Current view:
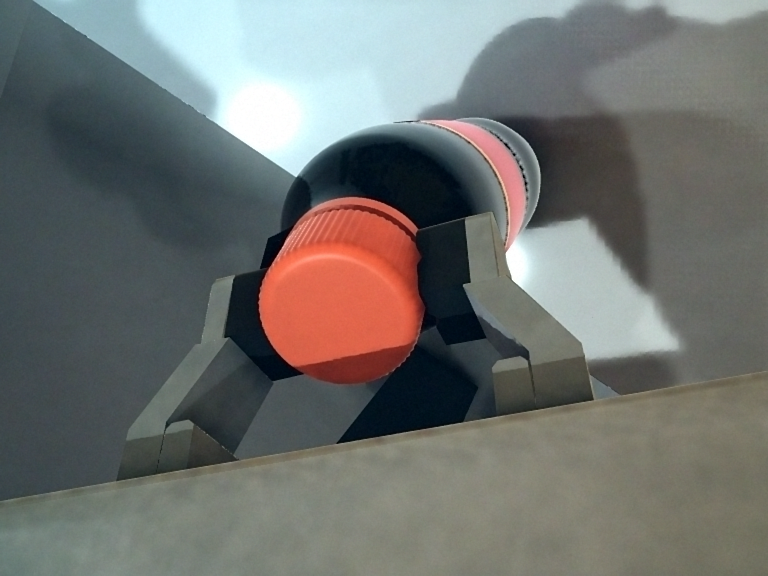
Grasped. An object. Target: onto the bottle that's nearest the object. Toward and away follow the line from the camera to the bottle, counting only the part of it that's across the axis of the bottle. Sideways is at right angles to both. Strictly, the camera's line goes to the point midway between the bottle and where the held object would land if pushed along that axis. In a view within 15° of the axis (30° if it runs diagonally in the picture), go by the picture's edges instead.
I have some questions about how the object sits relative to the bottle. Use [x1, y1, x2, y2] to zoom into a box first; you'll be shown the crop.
[210, 70, 630, 490]
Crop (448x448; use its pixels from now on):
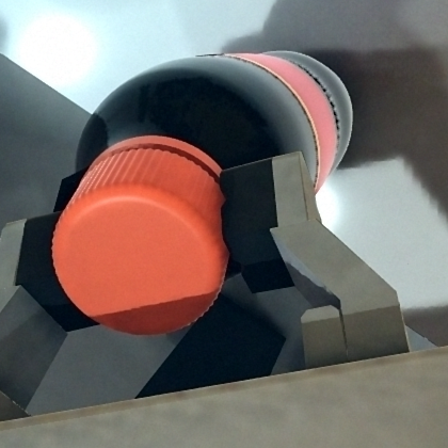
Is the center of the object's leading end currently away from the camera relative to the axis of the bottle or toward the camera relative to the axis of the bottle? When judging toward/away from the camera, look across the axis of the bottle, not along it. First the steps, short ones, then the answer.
Leading end at (158, 210), bottle at (106, 222)
Gap along the axis ≈ 5.0 mm
Pushed straight on, it lands at (166, 205)
Its miss has a component of 59.8 px toward the camera
Scale that way ≈ 4.59 px/mm
Offset = 59.8 / 4.59 = 13.0 mm
=> toward
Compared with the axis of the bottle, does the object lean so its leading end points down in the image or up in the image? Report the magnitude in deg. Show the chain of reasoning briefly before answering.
Leading end at (158, 210)
20 mm back along its center line: (136, 263)
If it were straight, that would be at (118, 236)
The difference has a component of 31.9 px down in the image
At about 6.05 px/mm, that's 31.9 / 6.05 = 5.3 mm
Its tail end leans asin(5.3 / 20) = 15° that way, so its leading end points up in the image
=> 15 degrees up
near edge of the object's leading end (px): (224, 171)
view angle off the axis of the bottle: 27 degrees
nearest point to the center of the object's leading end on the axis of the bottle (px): (96, 228)
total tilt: 15 degrees
